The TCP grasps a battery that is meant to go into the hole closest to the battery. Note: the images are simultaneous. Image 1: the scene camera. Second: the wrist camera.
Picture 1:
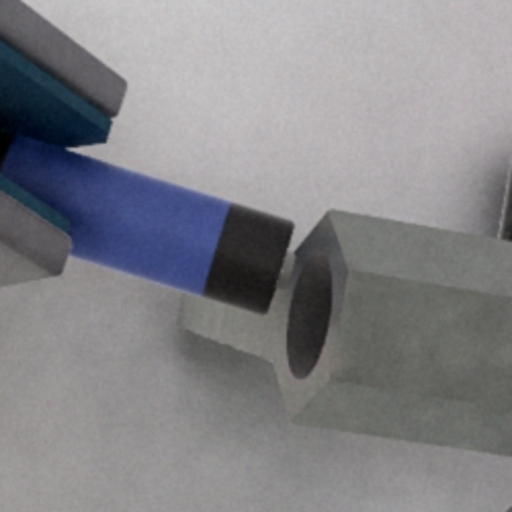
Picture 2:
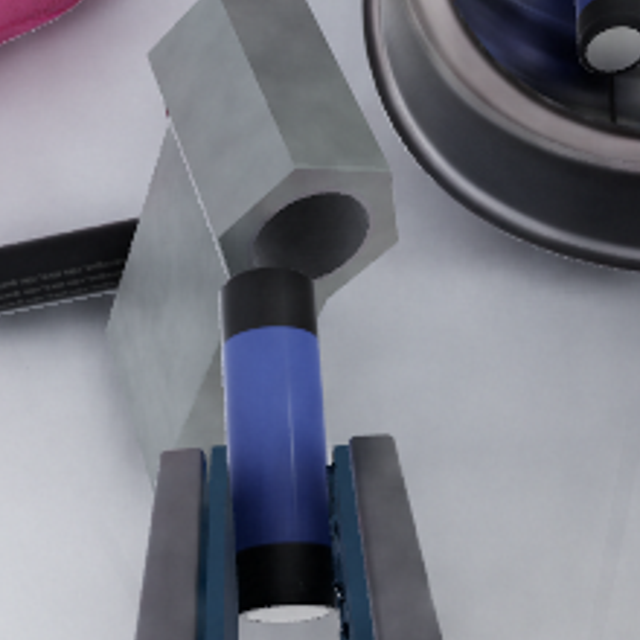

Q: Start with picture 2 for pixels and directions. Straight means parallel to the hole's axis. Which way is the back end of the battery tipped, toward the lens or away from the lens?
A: Away from the lens
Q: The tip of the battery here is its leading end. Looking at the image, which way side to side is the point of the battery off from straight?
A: Right
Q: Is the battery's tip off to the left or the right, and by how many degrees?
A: The right, 17°
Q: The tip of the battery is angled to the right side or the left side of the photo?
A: It is angled to the right side.
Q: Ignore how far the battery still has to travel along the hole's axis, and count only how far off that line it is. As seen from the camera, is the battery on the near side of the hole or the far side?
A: far
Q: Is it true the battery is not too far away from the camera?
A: No
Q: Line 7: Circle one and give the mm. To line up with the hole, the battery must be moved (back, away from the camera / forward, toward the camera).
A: Forward, toward the camera, 2.3 mm
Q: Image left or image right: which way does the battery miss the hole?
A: Image left
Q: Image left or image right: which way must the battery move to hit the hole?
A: Image right
